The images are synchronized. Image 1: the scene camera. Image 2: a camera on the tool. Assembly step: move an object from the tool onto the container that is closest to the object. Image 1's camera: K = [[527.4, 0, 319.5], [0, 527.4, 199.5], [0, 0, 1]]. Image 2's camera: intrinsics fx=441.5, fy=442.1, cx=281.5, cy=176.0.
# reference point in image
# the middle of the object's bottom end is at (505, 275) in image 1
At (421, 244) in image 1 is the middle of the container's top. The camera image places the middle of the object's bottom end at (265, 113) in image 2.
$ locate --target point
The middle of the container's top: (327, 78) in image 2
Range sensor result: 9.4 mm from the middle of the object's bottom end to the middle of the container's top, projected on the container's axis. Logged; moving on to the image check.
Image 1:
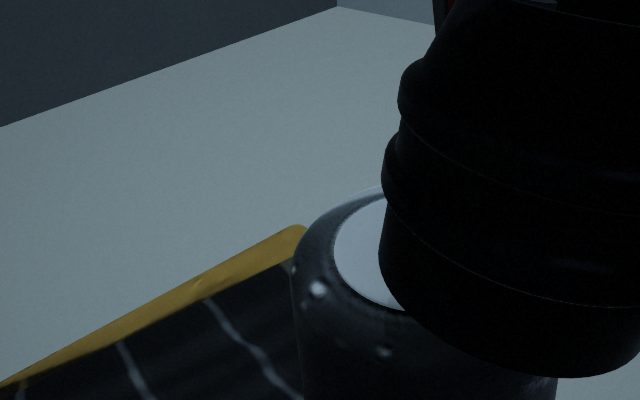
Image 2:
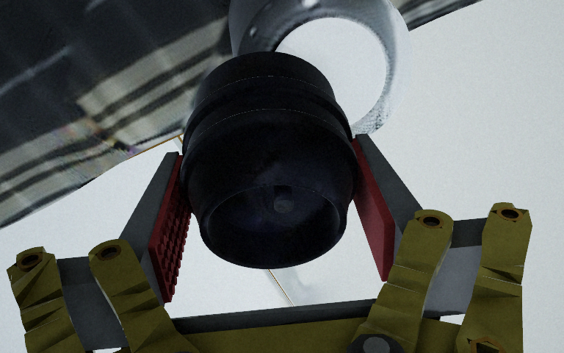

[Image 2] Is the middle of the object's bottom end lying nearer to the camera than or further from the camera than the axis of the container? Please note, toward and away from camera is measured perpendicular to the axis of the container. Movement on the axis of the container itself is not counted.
further
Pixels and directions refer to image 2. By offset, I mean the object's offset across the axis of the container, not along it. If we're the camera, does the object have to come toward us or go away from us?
toward us
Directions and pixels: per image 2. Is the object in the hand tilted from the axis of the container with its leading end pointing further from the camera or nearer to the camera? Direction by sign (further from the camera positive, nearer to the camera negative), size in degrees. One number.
-13
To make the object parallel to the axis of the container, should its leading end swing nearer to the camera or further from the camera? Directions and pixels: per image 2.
further
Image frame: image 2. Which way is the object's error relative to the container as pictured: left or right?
Left
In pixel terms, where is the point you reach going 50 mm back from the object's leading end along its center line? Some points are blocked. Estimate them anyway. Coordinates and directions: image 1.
(583, 61)
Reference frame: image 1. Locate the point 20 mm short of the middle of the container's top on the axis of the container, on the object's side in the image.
(420, 185)
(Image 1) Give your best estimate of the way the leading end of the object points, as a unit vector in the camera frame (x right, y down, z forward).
[-0.10, 0.85, 0.52]
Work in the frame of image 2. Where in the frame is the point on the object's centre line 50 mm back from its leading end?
(272, 205)
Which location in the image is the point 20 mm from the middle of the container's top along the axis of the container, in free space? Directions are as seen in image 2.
(334, 97)
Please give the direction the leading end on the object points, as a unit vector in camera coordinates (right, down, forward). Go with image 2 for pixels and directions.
[-0.07, -0.73, 0.68]
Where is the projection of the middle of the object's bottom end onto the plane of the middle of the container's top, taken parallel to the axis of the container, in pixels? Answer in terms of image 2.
(265, 104)
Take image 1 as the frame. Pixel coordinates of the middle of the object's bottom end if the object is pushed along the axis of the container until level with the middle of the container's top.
(502, 303)
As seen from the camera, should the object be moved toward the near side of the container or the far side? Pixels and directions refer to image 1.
far
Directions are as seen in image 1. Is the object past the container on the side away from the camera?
No
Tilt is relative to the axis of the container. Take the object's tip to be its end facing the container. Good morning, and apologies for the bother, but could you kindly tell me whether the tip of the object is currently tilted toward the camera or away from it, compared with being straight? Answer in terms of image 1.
Toward
